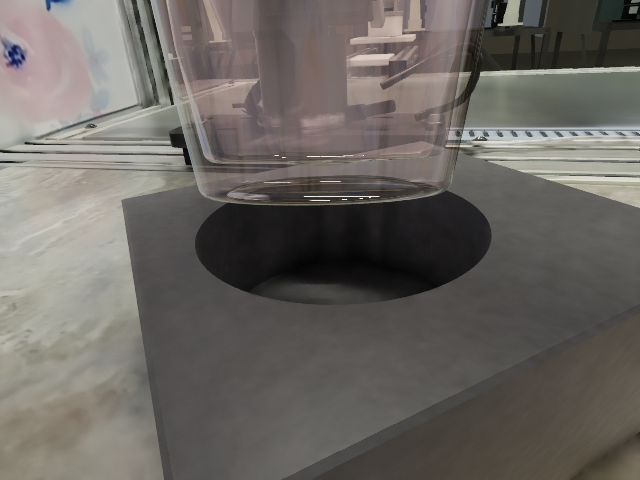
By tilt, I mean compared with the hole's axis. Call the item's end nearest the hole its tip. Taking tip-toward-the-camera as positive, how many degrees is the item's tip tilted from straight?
15.5 degrees
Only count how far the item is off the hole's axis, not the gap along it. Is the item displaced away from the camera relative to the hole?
Yes
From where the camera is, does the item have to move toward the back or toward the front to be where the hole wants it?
front
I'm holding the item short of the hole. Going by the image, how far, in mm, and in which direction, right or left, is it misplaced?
4 mm, left
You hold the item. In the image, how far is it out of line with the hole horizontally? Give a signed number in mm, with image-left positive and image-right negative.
+4 mm
